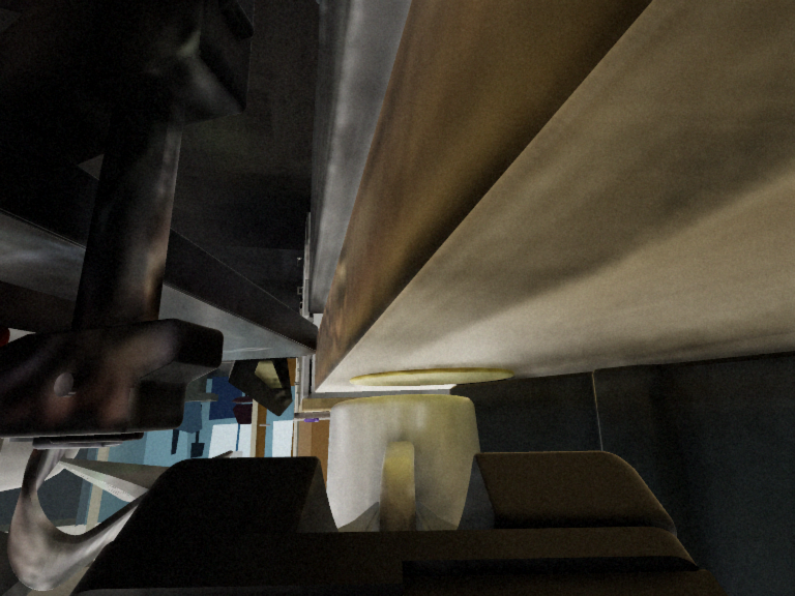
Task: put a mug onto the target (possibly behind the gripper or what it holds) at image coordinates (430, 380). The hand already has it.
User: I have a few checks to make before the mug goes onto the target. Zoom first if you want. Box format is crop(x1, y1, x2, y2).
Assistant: crop(250, 236, 610, 596)
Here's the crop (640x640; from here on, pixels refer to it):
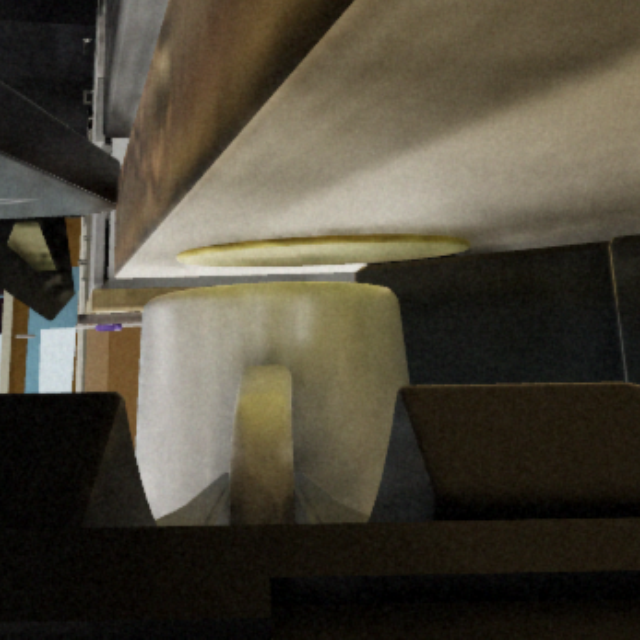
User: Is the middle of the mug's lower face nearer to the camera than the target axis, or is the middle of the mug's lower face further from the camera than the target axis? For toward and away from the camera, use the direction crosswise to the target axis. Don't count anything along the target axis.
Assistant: further
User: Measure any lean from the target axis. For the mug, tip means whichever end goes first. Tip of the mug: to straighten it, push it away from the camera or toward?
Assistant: Toward
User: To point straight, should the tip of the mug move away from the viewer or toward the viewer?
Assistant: toward
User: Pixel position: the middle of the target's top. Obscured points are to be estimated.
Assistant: (321,257)
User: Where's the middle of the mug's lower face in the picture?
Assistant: (269,296)
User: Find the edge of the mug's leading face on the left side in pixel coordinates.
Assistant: (148,301)
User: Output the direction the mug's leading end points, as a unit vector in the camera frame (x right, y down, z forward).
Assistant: [-0.04, -0.93, 0.36]
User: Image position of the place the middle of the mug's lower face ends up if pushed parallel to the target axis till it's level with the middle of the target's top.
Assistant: (268,267)
